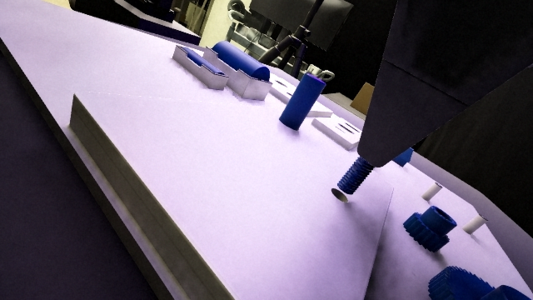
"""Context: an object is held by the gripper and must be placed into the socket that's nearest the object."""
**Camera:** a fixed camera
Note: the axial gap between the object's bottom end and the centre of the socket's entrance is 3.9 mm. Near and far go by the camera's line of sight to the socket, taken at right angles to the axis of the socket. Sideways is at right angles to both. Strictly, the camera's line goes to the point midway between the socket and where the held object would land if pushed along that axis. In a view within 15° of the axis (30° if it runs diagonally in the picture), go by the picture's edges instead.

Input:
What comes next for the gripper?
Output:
It's lined up and straight, so push it straight in.
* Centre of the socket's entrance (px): (339, 195)
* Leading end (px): (344, 189)
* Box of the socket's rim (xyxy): [331, 188, 348, 202]
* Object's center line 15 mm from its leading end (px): (365, 164)
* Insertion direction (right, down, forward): [-0.46, 0.79, 0.40]
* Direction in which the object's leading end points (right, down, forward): [-0.45, 0.80, 0.40]
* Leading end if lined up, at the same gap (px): (344, 189)
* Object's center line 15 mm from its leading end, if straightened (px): (365, 164)
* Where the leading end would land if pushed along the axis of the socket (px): (339, 194)
